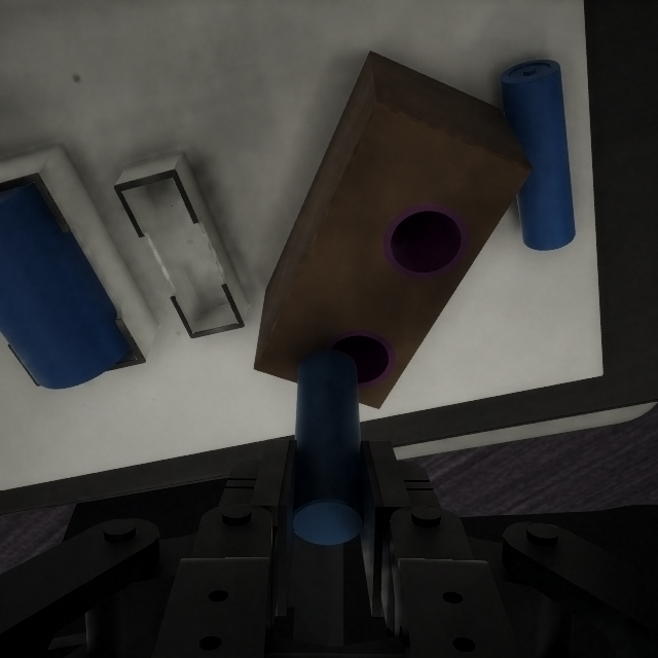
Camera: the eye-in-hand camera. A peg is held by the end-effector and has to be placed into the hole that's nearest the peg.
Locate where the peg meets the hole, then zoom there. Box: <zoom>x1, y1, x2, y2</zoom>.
<zoom>150, 270, 470, 590</zoom>
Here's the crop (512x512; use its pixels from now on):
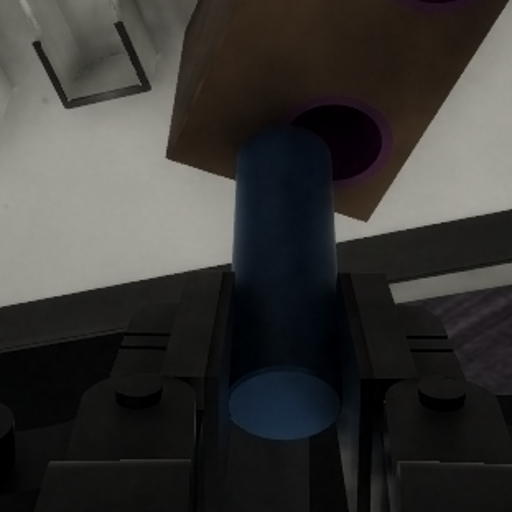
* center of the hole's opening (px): (332, 143)
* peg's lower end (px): (284, 159)
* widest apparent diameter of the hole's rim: 99 px
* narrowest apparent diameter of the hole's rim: 76 px
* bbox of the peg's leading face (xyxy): [237, 123, 331, 193]
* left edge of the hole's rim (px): (282, 143)
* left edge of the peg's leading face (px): (237, 160)
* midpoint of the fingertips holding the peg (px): (284, 354)
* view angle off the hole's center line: 40°
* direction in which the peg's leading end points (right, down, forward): [-0.01, -0.61, 0.79]
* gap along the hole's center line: 2.0 mm
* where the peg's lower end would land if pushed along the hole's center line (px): (284, 151)
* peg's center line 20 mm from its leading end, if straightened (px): (282, 243)
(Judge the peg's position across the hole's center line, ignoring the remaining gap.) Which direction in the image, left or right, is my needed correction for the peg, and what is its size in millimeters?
Right, 8.3 mm
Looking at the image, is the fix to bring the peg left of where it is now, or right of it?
The fix is to bring it right.
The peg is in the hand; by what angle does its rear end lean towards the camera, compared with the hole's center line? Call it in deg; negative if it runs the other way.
-1
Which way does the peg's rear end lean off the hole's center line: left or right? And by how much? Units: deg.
1° right
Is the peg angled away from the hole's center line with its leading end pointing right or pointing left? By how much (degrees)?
1° left
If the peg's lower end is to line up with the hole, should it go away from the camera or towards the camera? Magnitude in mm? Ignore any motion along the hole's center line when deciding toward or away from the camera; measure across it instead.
1.7 mm towards
